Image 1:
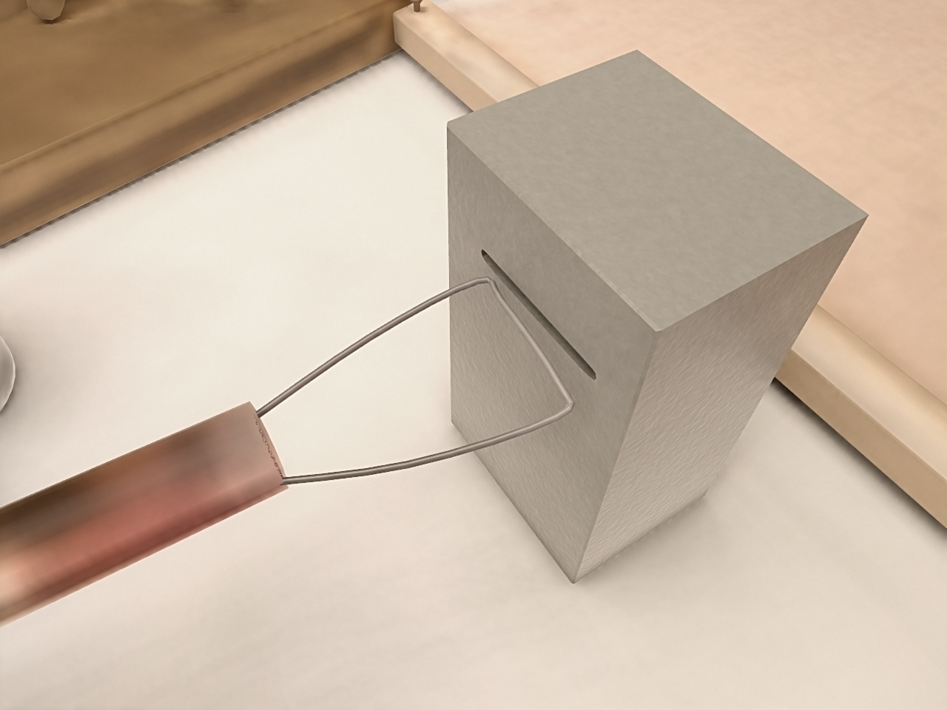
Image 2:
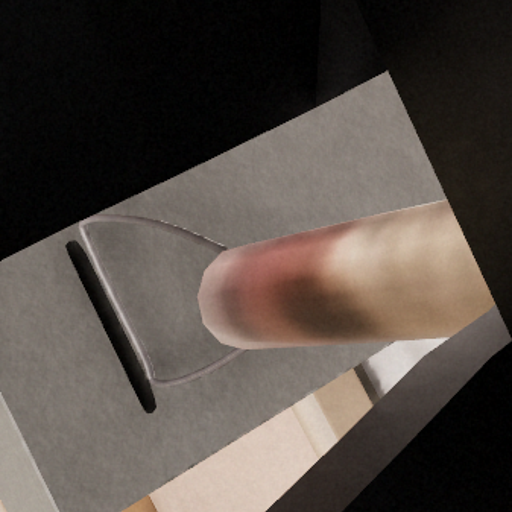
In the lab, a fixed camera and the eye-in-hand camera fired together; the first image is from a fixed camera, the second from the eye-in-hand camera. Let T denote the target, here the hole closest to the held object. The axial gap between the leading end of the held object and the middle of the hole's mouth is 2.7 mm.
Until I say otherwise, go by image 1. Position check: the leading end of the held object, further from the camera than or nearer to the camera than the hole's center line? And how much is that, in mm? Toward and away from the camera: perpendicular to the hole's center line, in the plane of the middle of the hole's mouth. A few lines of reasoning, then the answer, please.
Image 1: leading end at (533, 334), hole at (534, 311)
Image 2: leading end at (116, 304), hole at (112, 326)
Let g be the gap along the axis, d the offset away from image 1's camera, and s the offset downward in image 1
s ≈ 3.8 mm
In image 1 it looks 2.3 mm out along the axis: 0.9 g + 0.43 d - 0.01 s = 2.3
In image 2 it looks 2.0 mm out along the axis: 0.26 g + 0.86 d + 0.43 s = 2.0
Solving: g = 2.8 mm, d = -0.4 mm
Answer: Nearer, 0.4 mm

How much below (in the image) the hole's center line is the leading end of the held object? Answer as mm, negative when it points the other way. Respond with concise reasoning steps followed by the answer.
Leading end at (533, 334), hole at (534, 311)
Gap along the axis ≈ 2.7 mm
Pushed straight in, it lands at (544, 328)
Its miss has a component of 19.6 px toward the bottom of the picture
Scale that way ≈ 5.22 px/mm
Offset = 19.6 / 5.22 = 3.8 mm
Answer: 3.8

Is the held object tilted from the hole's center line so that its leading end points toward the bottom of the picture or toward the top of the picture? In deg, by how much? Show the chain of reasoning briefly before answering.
Leading end at (533, 334)
50 mm back along its center line: (285, 448)
If it were straight, that would be at (291, 460)
The difference has a component of 13.2 px toward the top of the picture
At about 5.83 px/mm, that's 13.2 / 5.83 = 2.3 mm
Its tail end leans asin(2.3 / 50) = 3° that way, so its leading end points toward the bottom of the picture
Answer: Down, 3°

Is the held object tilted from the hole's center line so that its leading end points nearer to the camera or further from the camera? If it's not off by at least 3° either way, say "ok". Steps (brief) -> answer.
If it were straight, the held object would be seen about 65° from end-on
It's seen about 73° from end-on
Its tail end leans 73 - 65 = 8° further from the camera, so its leading end points nearer to the camera
Answer: Nearer
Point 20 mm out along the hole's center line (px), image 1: (446, 356)
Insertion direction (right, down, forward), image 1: [0.84, -0.43, 0.34]
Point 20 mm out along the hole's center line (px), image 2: (141, 314)
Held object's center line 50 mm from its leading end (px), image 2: (234, 285)
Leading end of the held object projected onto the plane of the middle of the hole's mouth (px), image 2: (112, 306)

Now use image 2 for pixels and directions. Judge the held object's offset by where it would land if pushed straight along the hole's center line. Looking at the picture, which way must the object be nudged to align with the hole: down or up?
Down

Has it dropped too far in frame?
No

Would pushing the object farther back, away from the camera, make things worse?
Yes
